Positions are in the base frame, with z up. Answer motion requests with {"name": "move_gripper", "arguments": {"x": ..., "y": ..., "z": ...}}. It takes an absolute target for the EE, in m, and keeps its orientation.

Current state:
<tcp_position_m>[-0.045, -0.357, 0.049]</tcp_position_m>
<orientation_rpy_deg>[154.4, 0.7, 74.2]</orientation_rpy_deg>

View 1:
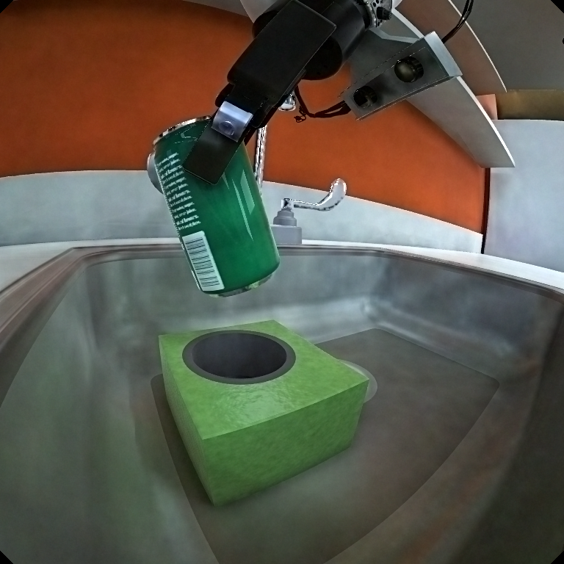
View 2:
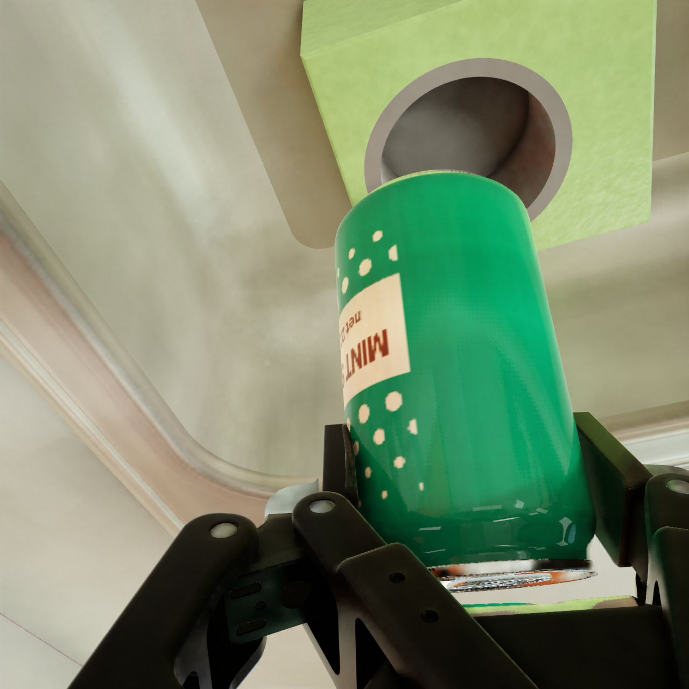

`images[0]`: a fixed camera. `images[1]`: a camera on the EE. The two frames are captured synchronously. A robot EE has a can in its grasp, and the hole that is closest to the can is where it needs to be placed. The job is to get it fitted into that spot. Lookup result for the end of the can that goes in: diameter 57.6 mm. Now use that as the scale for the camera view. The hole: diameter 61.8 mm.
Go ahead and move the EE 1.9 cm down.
{"name": "move_gripper", "arguments": {"x": -0.045, "y": -0.357, "z": 0.030}}
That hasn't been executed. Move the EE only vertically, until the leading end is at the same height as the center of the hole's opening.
{"name": "move_gripper", "arguments": {"x": -0.045, "y": -0.357, "z": 0.006}}
